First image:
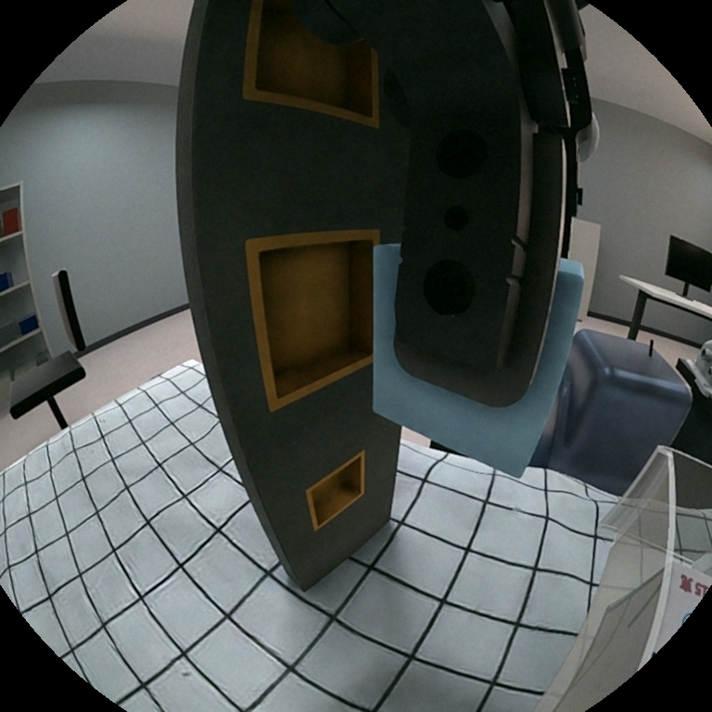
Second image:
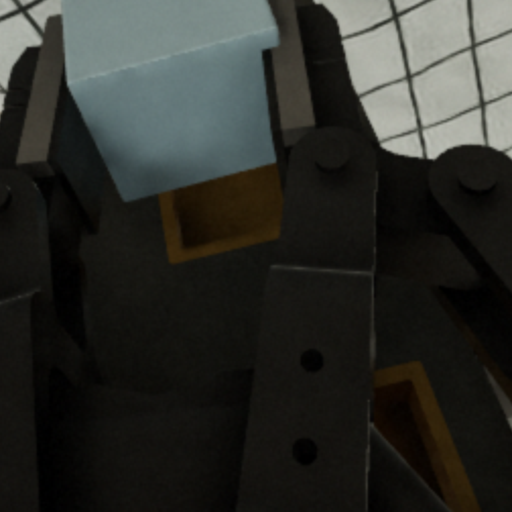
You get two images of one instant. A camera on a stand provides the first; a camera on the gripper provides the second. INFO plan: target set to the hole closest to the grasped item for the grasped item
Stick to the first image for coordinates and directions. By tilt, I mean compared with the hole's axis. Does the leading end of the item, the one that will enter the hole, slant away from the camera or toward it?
toward
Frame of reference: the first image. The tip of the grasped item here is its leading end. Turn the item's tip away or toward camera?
away
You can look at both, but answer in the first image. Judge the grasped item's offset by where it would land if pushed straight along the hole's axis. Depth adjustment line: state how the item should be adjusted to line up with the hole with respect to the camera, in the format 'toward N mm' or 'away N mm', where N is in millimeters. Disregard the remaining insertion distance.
toward 7.2 mm
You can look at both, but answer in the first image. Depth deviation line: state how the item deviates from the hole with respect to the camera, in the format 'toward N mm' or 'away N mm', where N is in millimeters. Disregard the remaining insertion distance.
away 7.2 mm
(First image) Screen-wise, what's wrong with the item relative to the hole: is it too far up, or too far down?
It's too far up on the screen.
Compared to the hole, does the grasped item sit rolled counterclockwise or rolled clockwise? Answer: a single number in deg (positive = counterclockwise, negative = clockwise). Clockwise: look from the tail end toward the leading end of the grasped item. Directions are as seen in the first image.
0.1
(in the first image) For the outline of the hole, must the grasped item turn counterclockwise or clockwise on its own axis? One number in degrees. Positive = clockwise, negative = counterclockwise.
0.1
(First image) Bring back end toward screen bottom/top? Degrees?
Toward screen bottom, 1.6°
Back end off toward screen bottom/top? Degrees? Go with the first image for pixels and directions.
Toward screen top, 1.6°
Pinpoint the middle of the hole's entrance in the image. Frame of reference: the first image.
(327, 313)
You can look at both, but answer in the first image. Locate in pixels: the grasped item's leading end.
(418, 317)
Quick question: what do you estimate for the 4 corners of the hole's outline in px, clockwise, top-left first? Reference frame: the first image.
(258, 251), (373, 239), (372, 354), (277, 399)
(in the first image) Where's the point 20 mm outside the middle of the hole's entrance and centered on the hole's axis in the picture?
(383, 331)
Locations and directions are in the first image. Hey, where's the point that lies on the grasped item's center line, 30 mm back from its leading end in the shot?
(541, 351)
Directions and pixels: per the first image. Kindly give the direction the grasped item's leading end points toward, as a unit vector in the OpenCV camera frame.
[-0.74, -0.28, 0.62]
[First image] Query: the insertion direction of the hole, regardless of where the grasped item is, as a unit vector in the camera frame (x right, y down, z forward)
[-0.71, -0.31, 0.63]
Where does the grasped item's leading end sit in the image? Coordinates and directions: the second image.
(195, 114)
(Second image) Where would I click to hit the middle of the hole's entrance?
(244, 163)
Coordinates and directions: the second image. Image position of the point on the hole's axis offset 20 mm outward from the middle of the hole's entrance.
(235, 107)
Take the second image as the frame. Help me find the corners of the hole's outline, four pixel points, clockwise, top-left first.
(157, 123), (299, 89), (346, 209), (180, 250)
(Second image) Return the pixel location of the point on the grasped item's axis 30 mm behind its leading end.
(163, 9)
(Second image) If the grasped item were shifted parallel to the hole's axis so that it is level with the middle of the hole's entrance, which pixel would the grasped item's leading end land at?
(210, 179)
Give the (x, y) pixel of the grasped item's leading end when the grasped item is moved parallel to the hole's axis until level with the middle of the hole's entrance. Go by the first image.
(350, 298)
